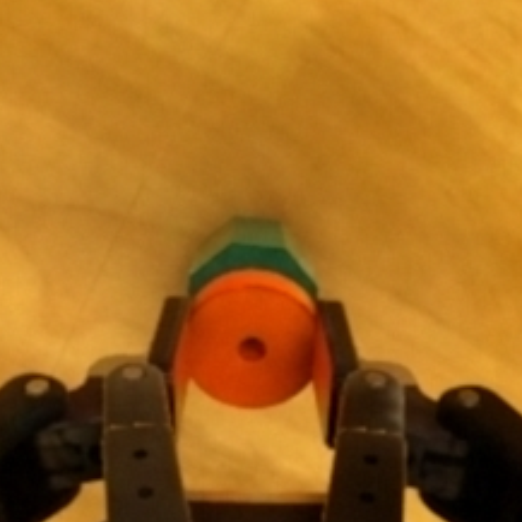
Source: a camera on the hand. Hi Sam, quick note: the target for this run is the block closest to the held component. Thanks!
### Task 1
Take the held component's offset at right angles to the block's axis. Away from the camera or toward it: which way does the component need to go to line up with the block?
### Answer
toward
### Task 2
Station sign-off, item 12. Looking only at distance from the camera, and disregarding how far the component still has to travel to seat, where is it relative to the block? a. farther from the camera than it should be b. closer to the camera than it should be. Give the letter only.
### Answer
a
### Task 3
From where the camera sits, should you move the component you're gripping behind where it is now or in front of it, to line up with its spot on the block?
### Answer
In front
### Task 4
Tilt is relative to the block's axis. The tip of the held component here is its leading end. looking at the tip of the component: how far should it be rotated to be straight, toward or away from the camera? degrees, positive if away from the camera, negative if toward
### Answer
+5°
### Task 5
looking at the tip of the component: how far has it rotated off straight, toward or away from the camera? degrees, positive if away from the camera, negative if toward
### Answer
-5°
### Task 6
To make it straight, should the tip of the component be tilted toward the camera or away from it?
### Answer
The tip should be tilted 5° away from the camera.
